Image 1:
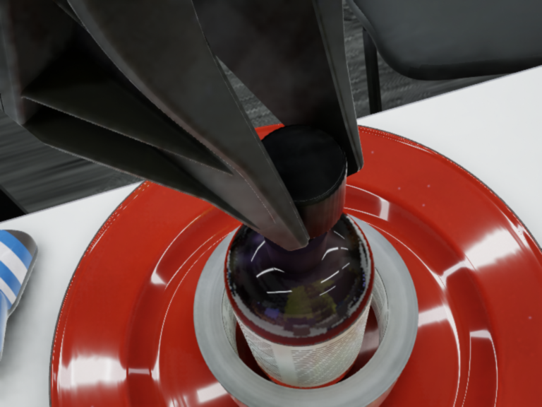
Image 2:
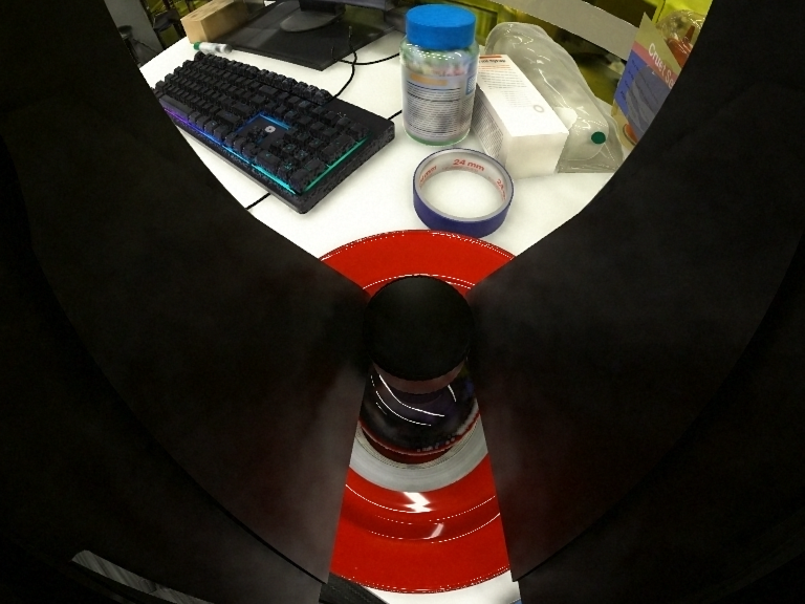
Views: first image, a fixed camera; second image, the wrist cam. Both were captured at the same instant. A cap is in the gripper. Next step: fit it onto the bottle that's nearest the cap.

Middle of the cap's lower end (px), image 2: (418, 347)
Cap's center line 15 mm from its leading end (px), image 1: (298, 173)
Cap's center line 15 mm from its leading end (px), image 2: (418, 330)
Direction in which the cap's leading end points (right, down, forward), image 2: [0.04, 0.39, 0.92]
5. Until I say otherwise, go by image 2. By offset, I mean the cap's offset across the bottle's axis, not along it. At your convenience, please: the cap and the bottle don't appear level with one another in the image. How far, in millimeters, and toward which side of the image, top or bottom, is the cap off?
Toward the top, 2.8 mm
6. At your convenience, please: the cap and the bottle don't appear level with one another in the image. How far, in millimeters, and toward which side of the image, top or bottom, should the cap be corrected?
Toward the bottom, 2.8 mm
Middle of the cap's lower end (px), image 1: (299, 199)
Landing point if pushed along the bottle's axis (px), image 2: (417, 362)
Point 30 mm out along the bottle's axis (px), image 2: (419, 346)
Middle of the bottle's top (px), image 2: (417, 371)
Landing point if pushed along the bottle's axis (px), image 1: (301, 228)
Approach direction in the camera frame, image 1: [0.07, 0.48, 0.88]
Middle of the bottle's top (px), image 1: (294, 224)
